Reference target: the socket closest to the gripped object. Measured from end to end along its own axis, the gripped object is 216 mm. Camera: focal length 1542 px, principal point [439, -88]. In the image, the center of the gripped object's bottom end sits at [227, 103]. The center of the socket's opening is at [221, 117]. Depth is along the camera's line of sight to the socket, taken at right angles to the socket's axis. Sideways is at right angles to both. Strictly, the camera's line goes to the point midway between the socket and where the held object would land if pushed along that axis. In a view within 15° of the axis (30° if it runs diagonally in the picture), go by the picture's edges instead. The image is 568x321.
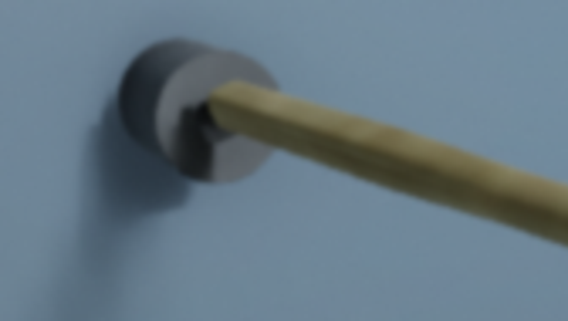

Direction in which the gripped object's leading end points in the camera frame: [-0.46, 0.00, 0.89]
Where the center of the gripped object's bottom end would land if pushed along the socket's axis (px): [210, 96]

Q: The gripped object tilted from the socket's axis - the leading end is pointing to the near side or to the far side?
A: Near side

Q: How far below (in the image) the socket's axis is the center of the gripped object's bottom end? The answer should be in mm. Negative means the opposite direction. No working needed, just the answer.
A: -2.6

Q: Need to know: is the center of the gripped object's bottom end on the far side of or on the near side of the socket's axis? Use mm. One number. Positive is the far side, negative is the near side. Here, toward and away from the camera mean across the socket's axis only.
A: -3.3
